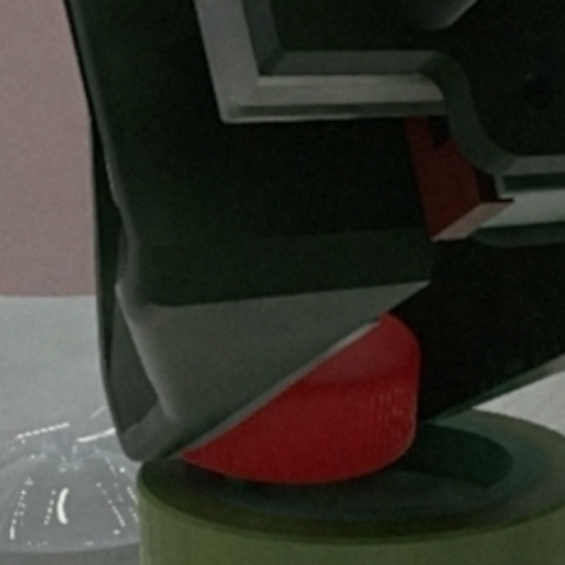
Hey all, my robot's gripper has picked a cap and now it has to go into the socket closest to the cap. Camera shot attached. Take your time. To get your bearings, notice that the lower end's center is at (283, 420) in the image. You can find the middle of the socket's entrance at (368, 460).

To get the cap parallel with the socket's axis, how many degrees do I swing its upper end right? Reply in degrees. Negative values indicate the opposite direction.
-5
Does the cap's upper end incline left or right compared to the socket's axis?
right
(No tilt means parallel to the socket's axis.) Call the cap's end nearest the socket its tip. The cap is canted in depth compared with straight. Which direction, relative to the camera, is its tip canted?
Away from the camera
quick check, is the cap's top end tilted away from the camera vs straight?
no
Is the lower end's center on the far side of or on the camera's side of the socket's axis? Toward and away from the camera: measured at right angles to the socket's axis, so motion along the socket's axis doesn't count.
far side
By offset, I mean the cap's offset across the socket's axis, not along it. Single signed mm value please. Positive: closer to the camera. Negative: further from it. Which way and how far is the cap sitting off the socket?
-3.7
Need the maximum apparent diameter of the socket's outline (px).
292 px
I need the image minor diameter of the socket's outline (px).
88 px
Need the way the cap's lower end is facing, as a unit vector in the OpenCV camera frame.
[-0.13, 0.89, 0.43]
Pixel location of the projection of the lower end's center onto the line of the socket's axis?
(368, 426)
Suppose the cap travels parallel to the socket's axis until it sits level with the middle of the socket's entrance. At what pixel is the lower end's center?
(284, 453)
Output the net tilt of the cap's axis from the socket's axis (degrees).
12°
